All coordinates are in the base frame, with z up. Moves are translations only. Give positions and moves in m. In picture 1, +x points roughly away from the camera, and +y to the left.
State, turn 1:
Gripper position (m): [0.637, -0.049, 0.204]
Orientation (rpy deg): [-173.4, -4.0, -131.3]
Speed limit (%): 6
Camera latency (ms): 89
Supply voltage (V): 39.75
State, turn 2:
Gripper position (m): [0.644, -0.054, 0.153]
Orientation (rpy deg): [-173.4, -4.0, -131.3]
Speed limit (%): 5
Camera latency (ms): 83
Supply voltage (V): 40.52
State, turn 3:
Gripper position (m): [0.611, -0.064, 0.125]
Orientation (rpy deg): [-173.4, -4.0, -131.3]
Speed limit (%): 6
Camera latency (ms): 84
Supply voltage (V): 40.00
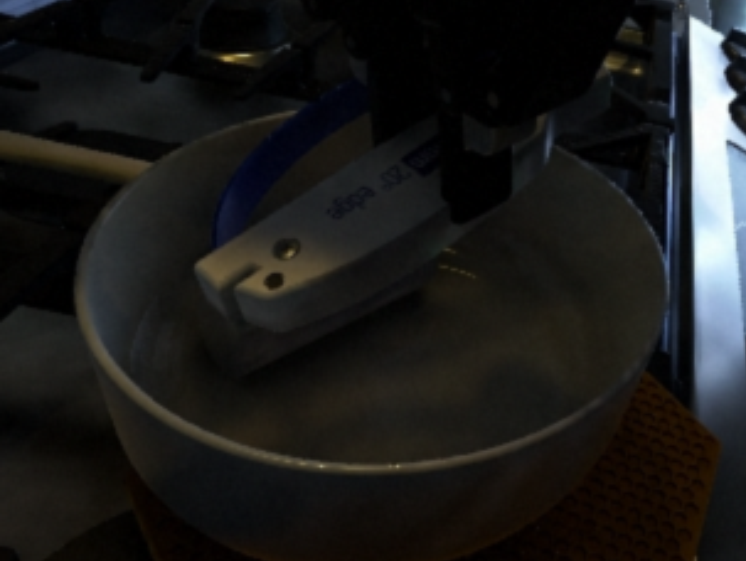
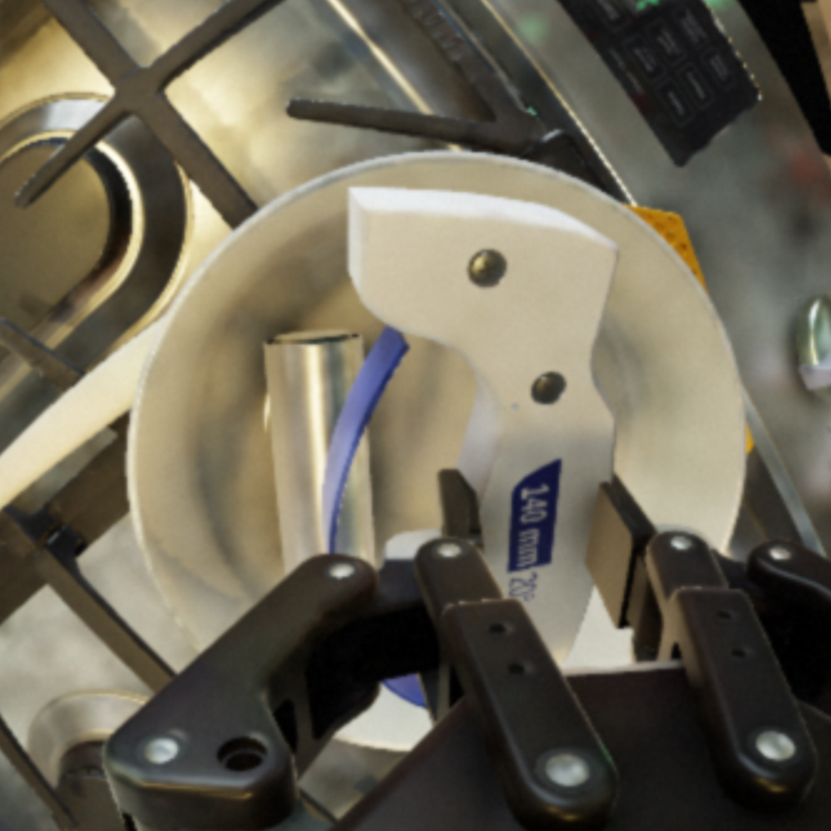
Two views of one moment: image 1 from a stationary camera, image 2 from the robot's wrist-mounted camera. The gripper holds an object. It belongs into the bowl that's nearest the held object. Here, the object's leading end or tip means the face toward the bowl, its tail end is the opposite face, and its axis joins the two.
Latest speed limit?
6%
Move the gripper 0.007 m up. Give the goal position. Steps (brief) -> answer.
Now at [0.611, -0.064, 0.125]
Move by [0.000, 0.000, 0.007]
x: 0.611 + 0.000 = 0.611
y: -0.064 + 0.000 = -0.064
z: 0.125 + 0.007 = 0.132
Answer: [0.611, -0.064, 0.132]
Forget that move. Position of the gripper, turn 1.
[0.637, -0.049, 0.204]
